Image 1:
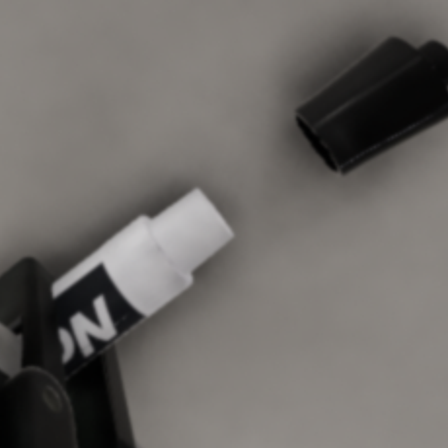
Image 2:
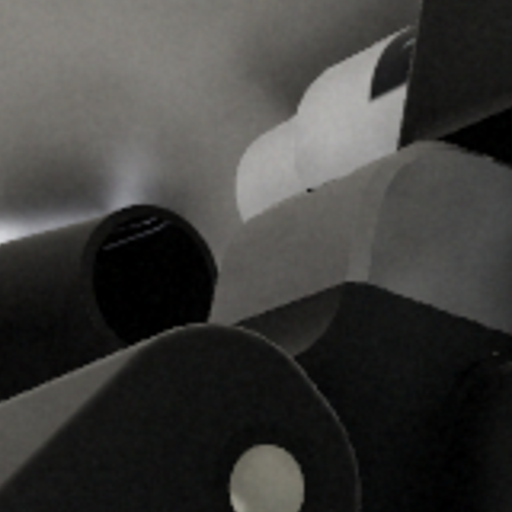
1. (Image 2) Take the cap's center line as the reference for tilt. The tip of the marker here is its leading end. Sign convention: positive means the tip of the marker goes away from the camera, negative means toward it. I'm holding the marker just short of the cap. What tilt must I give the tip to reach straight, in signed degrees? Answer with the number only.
-3
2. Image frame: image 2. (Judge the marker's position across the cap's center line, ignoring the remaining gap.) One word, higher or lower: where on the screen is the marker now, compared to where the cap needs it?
higher
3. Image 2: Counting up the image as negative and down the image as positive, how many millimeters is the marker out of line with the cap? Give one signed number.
-2.9 mm
